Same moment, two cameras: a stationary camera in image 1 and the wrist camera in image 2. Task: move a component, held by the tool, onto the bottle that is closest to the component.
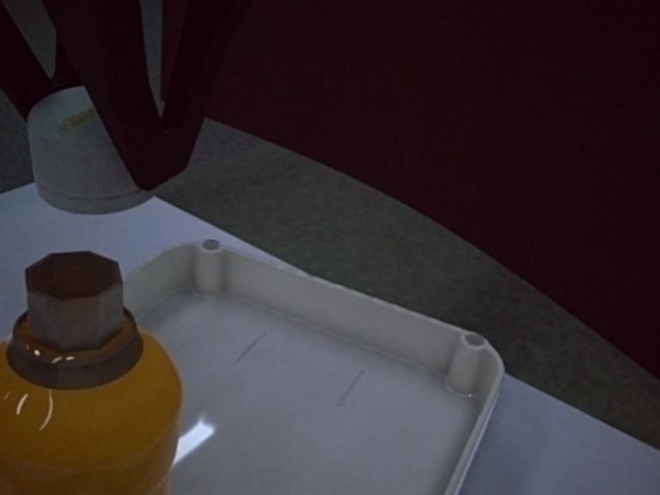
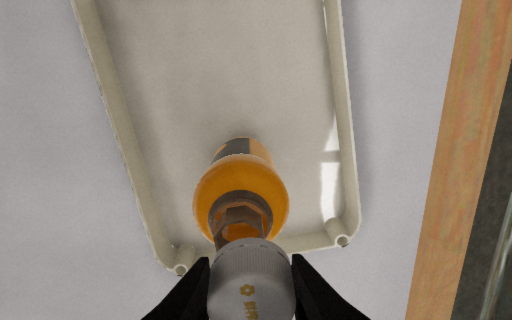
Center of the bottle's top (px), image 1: [74, 275]
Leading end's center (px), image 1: [101, 180]
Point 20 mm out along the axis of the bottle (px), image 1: [71, 208]
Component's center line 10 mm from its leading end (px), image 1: [97, 145]
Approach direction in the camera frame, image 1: [-0.13, 0.85, 0.51]
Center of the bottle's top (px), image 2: [239, 243]
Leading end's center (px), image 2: [250, 269]
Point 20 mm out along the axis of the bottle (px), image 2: [238, 268]
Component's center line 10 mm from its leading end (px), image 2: [251, 289]
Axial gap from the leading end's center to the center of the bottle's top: 28.1 mm
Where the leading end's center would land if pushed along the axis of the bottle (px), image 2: [250, 232]
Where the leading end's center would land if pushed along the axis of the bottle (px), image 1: [103, 275]
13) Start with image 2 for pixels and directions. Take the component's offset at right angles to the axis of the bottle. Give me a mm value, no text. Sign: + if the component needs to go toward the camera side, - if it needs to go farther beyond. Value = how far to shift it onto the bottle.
-5.6
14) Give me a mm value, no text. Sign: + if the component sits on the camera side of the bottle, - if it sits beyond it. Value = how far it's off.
5.6
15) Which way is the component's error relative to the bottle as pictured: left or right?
Right
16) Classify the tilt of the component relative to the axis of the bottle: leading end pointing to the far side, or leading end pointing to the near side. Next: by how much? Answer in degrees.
7° to the near side
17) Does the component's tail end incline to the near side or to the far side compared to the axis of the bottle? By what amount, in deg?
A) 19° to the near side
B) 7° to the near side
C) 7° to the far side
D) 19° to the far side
C
